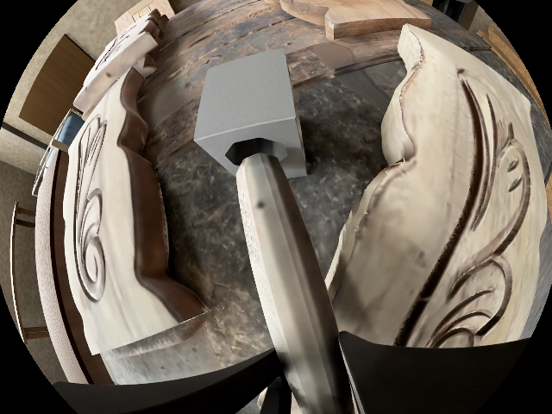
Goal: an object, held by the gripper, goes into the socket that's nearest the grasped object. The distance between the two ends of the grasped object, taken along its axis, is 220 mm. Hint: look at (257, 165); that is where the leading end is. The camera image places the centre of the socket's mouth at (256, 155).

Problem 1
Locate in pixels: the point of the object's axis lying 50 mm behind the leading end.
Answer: (285, 262)
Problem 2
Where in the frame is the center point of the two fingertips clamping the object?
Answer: (314, 351)
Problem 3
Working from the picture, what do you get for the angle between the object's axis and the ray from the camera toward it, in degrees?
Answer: 50 deg
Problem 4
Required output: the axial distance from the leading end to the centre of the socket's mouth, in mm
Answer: 5.2 mm
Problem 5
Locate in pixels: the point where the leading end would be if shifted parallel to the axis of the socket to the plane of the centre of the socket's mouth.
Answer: (257, 156)
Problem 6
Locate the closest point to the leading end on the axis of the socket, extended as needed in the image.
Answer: (256, 164)
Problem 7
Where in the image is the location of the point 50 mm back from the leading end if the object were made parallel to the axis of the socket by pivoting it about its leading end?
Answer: (262, 268)
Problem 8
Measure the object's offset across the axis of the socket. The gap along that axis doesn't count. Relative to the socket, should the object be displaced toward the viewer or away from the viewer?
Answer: Toward the viewer
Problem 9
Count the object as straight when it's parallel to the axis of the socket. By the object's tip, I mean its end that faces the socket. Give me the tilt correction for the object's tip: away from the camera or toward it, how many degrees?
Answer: Toward the camera, 15°
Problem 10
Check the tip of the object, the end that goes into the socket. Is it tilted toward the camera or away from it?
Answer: Away from it
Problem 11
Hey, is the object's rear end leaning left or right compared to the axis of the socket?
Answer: right
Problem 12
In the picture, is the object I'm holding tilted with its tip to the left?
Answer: Yes
